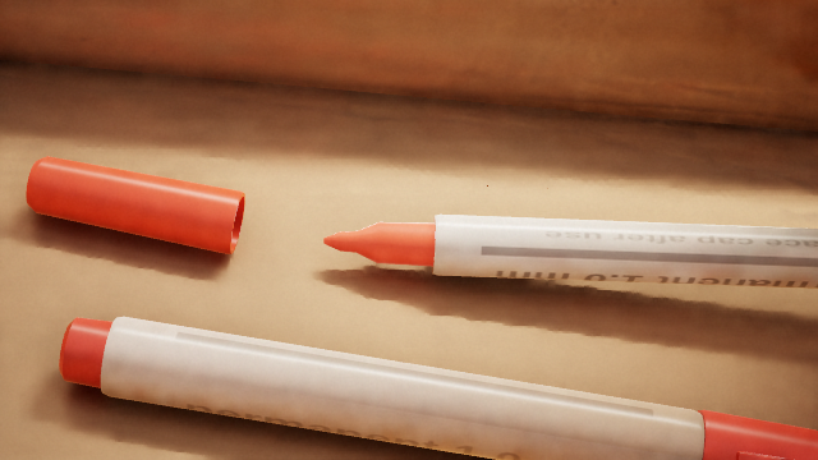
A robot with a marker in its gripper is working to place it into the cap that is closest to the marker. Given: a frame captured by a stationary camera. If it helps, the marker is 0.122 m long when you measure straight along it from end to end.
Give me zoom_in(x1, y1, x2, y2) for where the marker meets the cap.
zoom_in(170, 10, 530, 370)
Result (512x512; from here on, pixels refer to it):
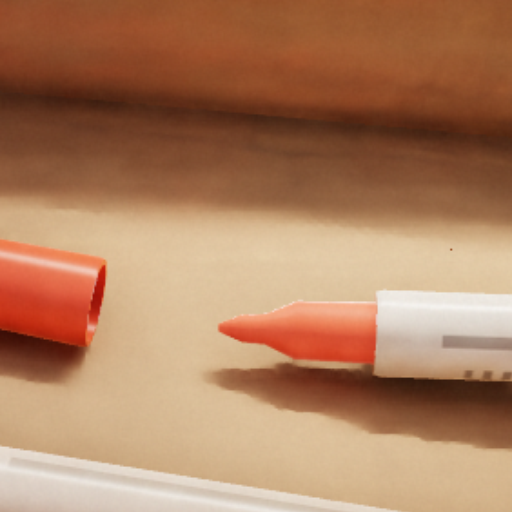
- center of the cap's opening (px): [96, 302]
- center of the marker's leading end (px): [218, 327]
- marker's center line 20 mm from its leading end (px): [373, 333]
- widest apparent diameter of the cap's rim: 78 px
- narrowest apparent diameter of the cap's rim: 10 px
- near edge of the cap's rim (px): [91, 301]
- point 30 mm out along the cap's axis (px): [325, 348]
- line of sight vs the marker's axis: 90°
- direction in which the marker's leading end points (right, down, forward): [-1.00, -0.04, -0.05]
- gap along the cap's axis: 16 mm
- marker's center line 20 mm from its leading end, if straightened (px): [370, 357]
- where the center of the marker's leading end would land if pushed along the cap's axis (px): [96, 303]
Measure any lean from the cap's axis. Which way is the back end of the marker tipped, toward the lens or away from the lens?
Away from the lens
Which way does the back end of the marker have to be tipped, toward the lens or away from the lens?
Toward the lens
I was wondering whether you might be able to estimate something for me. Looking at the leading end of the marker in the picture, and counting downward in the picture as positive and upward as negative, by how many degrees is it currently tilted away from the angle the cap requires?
+9°
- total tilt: 10°
